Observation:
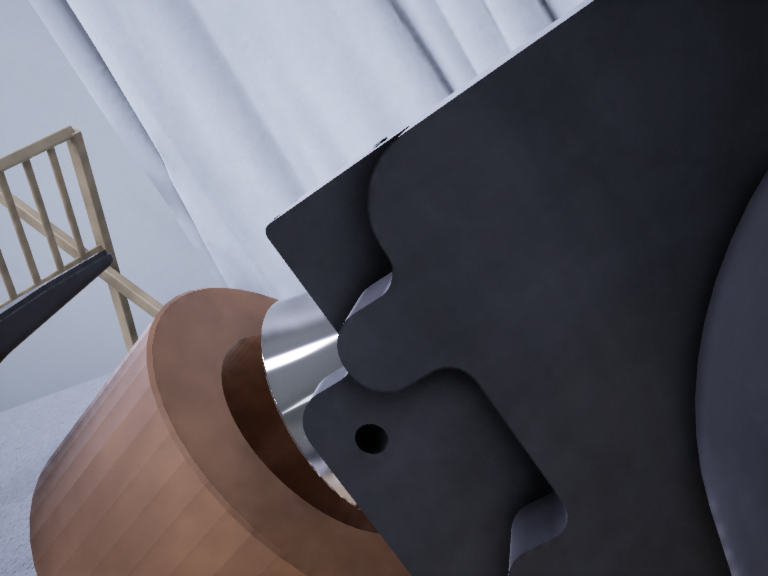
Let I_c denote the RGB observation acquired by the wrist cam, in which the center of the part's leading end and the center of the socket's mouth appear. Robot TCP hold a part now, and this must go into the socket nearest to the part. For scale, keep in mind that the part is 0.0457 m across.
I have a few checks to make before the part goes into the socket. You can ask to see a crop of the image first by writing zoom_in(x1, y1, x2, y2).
zoom_in(60, 146, 490, 576)
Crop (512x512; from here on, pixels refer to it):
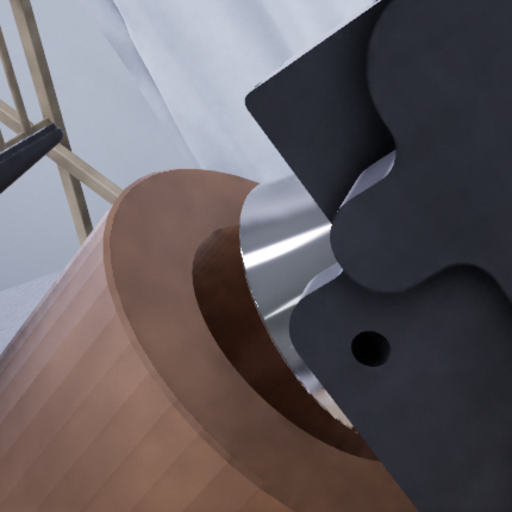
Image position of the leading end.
[335, 307]
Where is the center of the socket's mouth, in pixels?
[322, 334]
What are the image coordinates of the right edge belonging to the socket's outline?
[435, 438]
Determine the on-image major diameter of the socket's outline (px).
307 px
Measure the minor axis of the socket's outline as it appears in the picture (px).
152 px
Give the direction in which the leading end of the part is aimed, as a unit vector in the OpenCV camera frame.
[-0.79, 0.51, 0.33]
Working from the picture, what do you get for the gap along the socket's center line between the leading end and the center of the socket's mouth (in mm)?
9 mm
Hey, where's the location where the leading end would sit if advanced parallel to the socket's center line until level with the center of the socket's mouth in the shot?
[303, 343]
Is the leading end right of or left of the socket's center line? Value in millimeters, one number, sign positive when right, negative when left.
-1
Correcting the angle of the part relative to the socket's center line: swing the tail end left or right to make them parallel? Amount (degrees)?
Left, 16°
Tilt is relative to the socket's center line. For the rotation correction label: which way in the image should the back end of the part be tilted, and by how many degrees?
Left, 16°
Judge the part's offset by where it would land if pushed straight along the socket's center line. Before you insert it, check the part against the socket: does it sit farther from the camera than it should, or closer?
Closer
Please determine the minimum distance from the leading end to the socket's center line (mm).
6 mm
